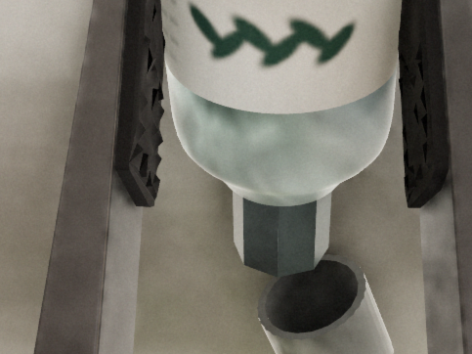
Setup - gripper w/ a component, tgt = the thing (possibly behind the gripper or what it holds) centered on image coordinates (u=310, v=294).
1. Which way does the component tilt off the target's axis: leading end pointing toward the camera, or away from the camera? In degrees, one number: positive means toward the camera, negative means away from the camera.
-6
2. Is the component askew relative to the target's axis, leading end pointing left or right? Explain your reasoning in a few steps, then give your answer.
Leading end at (280, 244)
50 mm back along its center line: (281, 25)
If it were straight, that would be at (188, 39)
The difference has a component of 89.2 px right
At about 5.61 px/mm, that's 89.2 / 5.61 = 15.9 mm
Its tail end leans asin(15.9 / 50) = 19° that way, so its leading end points left
Answer: Left
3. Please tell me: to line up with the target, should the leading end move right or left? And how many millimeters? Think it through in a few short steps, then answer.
Leading end at (280, 244), target at (310, 294)
Gap along the axis ≈ 14.9 mm
Pushed straight in, it lands at (303, 295)
Its miss has a component of 6.5 px left
Scale that way ≈ 4.63 px/mm
Offset = 6.5 / 4.63 = 1.4 mm
Answer: Right, 1.4 mm
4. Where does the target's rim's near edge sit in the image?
(325, 327)
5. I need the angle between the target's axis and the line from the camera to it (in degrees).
49°
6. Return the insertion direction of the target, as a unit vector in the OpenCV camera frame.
[0.35, 0.82, 0.45]
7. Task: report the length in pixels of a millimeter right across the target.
4.6
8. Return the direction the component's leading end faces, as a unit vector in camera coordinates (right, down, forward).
[0.02, 0.86, 0.50]
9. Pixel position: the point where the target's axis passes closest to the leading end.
(288, 243)
